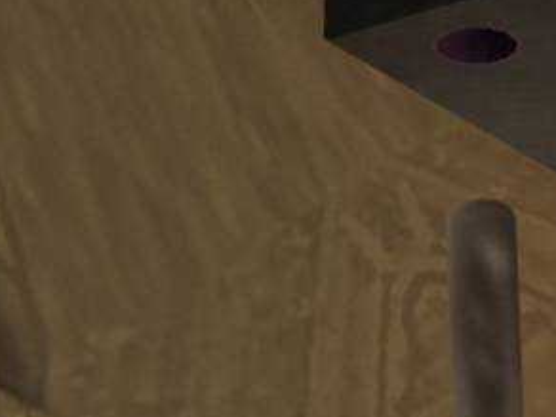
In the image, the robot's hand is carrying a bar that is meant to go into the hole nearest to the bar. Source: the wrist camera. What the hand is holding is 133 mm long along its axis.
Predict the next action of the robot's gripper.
Tilt the bar's tail end 12° to the near side, pivoting on its leading end. Move the bar 2 mm to the near side. Then push it straight in.
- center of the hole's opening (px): (477, 46)
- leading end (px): (479, 198)
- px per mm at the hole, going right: 5.7
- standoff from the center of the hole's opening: 27 mm
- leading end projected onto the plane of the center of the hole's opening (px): (474, 52)
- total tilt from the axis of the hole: 12°
